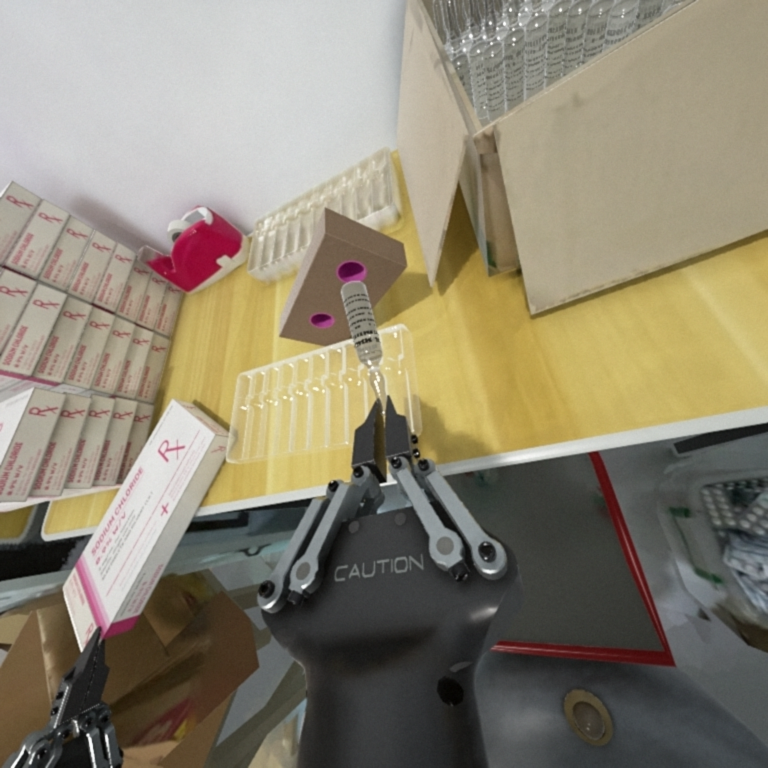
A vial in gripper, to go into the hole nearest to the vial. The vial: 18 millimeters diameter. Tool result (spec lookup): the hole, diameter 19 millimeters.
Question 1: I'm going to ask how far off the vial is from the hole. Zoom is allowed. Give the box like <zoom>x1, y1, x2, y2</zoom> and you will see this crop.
<zoom>270, 210, 430, 370</zoom>
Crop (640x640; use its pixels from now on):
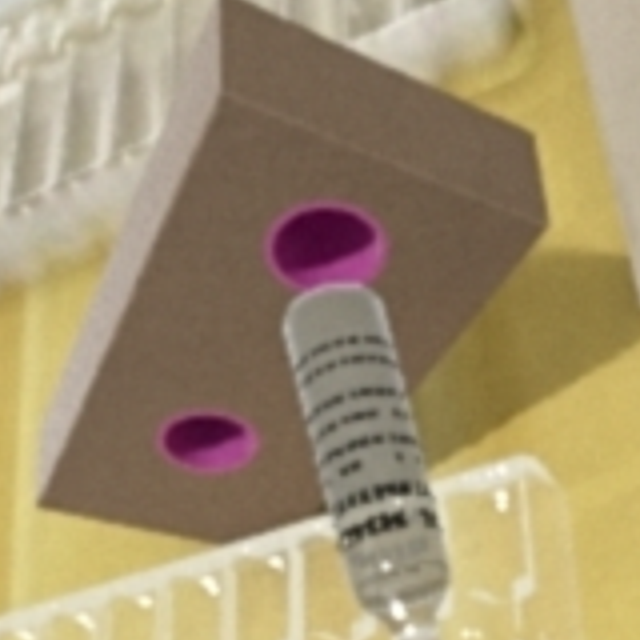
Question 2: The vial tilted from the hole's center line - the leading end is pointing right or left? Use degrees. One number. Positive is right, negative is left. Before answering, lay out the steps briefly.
Leading end at (331, 309)
50 mm back along its center line: (400, 574)
If it were straight, that would be at (347, 554)
The difference has a component of 52.3 px right
At about 6.09 px/mm, that's 52.3 / 6.09 = 8.6 mm
Its tail end leans asin(8.6 / 50) = 10° that way, so its leading end points left
Answer: -10
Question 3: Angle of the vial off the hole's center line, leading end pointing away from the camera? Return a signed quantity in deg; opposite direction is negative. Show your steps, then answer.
If it were straight, the vial would be seen about 48° from end-on
It's seen about 61° from end-on
Its tail end leans 61 - 48 = 13° away from the camera, so its leading end points towards the camera
Answer: -13
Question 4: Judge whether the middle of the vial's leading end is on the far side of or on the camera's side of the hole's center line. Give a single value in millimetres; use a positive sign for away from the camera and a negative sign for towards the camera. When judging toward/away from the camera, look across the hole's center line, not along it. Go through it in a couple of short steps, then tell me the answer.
Leading end at (331, 309), hole at (326, 251)
Gap along the axis ≈ 7.6 mm
Pushed straight in, it lands at (328, 276)
Its miss has a component of 25.9 px away from the camera
Scale that way ≈ 4.24 px/mm
Offset = 25.9 / 4.24 = 6.1 mm
Answer: +6.1
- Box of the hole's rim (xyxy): [272, 208, 380, 290]
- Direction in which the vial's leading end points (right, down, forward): [-0.25, -0.95, 0.17]
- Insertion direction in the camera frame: [-0.10, -0.91, 0.39]
